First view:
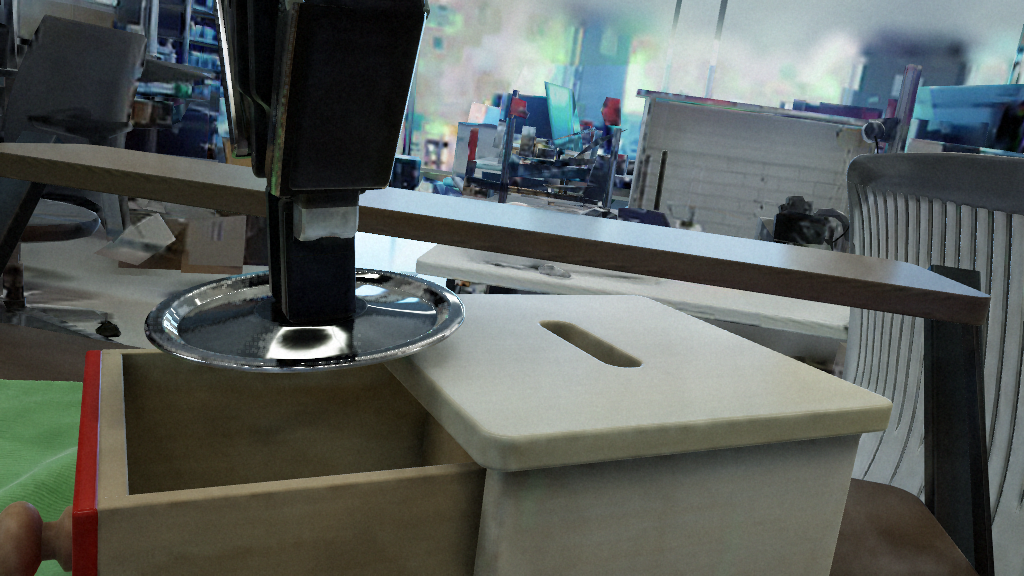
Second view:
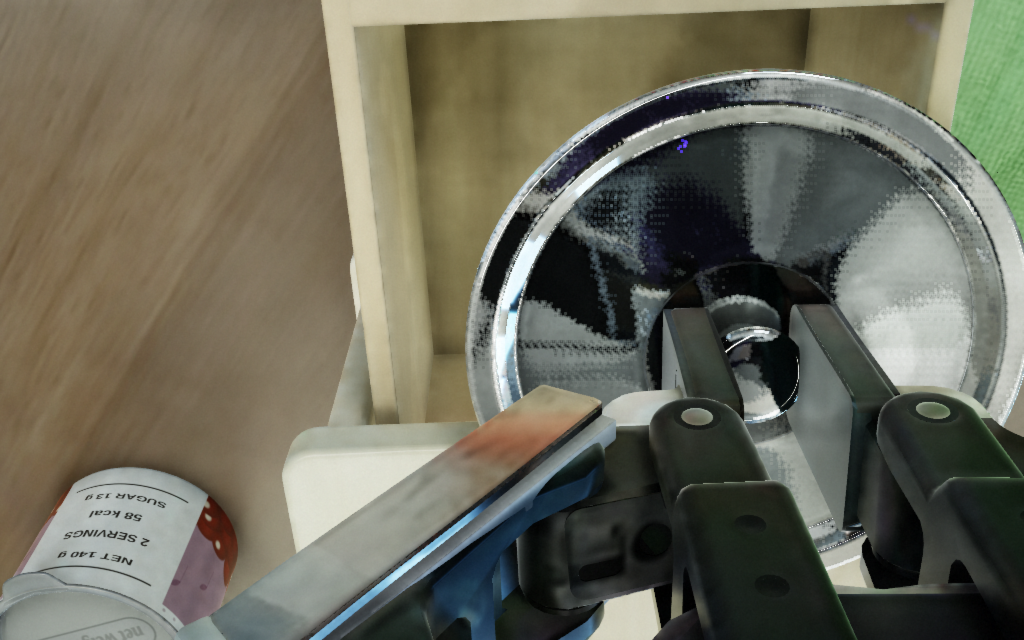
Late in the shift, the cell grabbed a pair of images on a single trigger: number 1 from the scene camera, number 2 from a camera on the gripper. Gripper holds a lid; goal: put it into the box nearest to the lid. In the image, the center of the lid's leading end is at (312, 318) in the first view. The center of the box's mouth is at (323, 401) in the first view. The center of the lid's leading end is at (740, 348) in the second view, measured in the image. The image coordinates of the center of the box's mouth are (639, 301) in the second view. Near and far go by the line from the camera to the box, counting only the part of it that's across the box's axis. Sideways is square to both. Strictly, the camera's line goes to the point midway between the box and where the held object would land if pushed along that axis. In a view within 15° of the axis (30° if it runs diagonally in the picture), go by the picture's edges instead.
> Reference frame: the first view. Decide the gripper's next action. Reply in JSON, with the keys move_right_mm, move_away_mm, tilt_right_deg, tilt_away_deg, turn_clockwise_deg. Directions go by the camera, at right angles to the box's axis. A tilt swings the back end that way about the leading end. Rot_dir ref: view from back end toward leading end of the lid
{"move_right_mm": 5.7, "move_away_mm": -14.3, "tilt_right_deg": 6, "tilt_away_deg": 4, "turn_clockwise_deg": 0}
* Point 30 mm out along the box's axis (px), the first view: (331, 308)
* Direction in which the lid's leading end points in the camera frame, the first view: [-0.03, 0.96, 0.29]
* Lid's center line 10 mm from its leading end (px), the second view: (751, 372)
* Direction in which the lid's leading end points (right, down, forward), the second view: [0.04, -0.37, 0.93]
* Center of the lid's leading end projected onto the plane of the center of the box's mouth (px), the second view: (716, 290)
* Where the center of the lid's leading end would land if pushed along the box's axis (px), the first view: (307, 384)
